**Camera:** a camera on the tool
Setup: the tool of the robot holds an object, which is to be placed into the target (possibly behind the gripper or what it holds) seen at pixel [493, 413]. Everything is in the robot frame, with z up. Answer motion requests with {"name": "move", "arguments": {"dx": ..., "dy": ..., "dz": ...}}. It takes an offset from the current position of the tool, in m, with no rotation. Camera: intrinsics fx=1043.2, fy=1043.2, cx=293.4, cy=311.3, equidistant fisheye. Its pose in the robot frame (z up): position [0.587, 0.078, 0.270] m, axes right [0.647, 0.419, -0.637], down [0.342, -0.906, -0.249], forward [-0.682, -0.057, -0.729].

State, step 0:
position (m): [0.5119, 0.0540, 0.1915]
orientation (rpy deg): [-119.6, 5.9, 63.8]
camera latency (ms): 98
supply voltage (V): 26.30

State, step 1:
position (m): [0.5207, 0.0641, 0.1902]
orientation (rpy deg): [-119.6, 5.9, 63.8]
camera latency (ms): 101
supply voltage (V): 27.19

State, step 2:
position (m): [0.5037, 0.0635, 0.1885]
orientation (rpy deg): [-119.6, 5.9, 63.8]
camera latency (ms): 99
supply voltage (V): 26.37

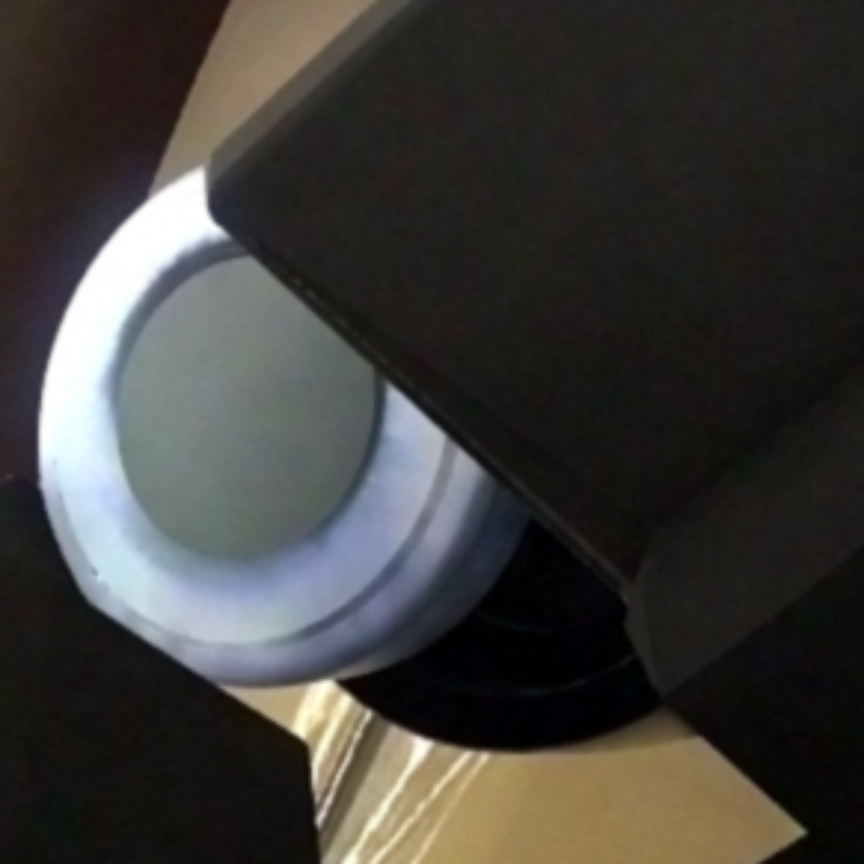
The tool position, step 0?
[0.5119, 0.0540, 0.1915]
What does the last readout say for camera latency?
99 ms
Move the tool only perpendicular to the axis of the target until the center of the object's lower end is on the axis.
{"name": "move", "arguments": {"dx": 0.0191, "dy": 0.0112, "dz": 0.0000}}
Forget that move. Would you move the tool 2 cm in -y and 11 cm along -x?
{"name": "move", "arguments": {"dx": -0.1100, "dy": -0.0200, "dz": 0.0000}}
